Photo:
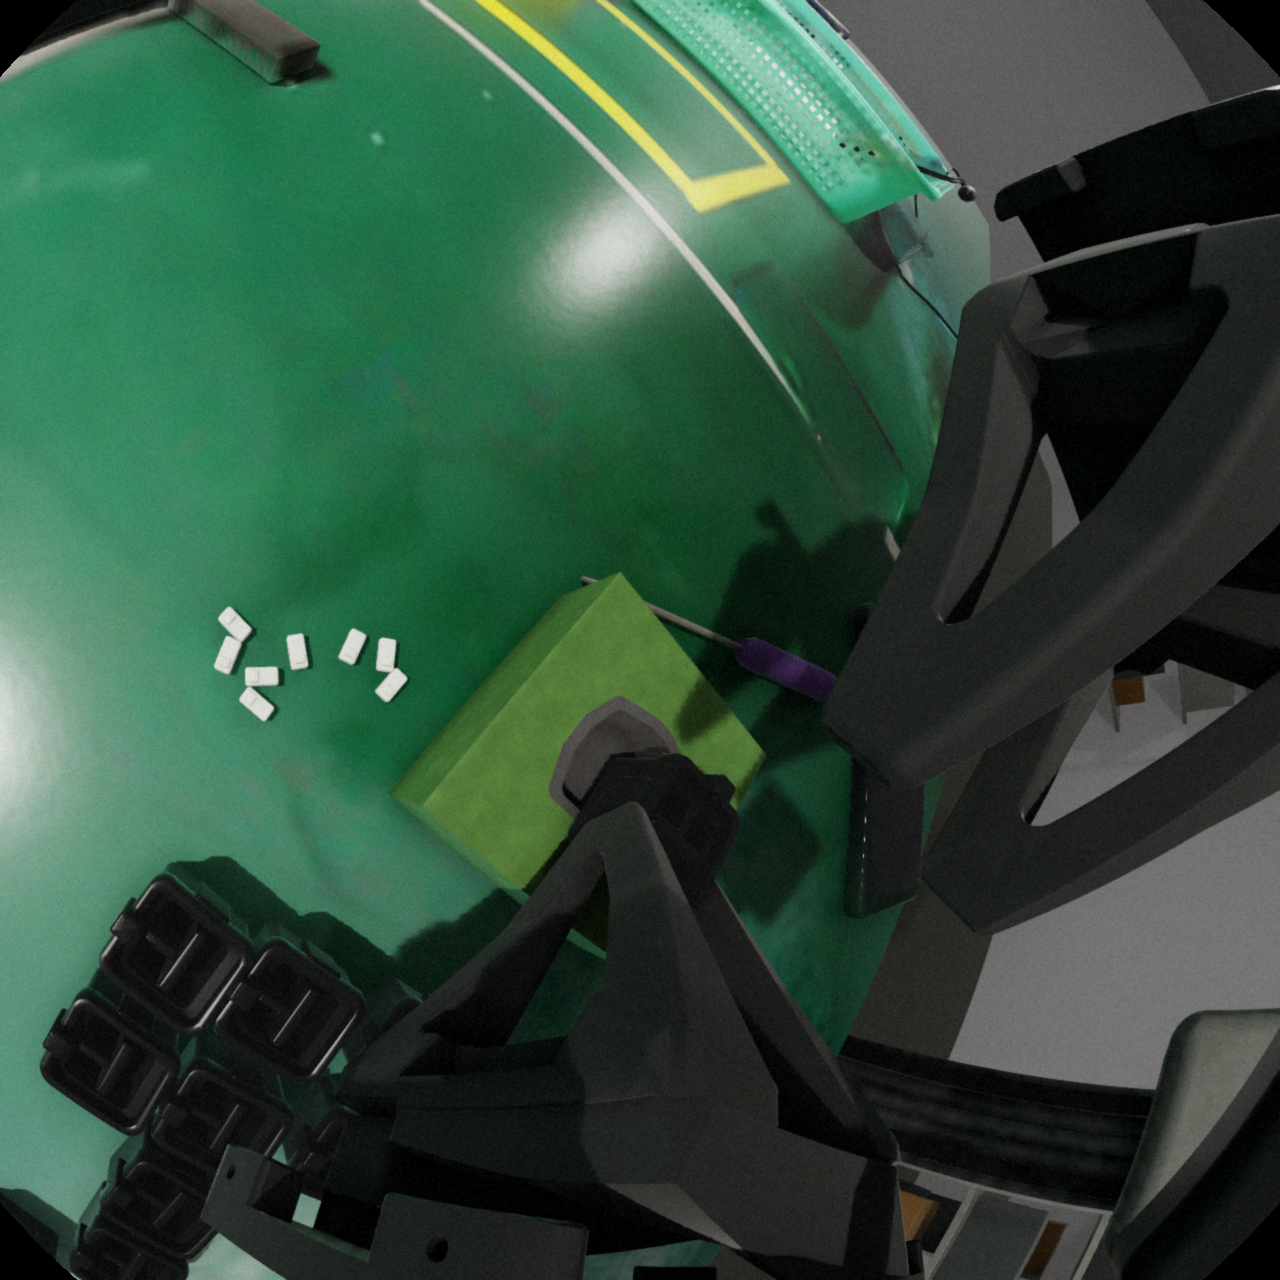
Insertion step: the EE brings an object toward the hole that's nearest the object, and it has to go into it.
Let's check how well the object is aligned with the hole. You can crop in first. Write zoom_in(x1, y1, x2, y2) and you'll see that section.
zoom_in(460, 640, 820, 1000)
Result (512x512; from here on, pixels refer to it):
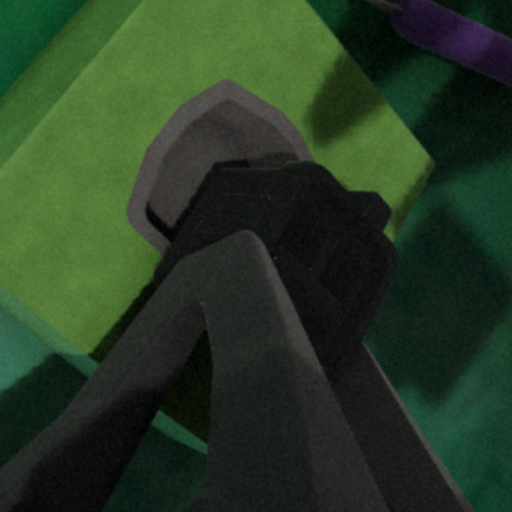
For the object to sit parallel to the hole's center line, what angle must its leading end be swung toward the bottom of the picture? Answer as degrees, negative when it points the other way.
-0.6
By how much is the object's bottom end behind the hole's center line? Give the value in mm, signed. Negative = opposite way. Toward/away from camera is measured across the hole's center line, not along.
-1
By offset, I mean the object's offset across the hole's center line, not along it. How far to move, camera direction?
1 mm away from the camera.
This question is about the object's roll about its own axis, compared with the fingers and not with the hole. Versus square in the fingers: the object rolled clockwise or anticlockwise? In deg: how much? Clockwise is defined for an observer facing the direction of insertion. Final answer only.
2.3° anticlockwise
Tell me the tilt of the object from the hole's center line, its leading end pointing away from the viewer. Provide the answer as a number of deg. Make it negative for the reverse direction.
-3.8
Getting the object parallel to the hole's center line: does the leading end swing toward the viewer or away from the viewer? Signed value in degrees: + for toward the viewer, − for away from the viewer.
-3.8
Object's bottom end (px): (231, 263)
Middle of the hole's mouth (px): (236, 203)
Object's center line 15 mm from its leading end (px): (289, 271)
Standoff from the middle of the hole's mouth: 2 mm
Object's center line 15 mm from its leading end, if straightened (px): (284, 272)
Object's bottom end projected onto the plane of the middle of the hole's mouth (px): (225, 262)
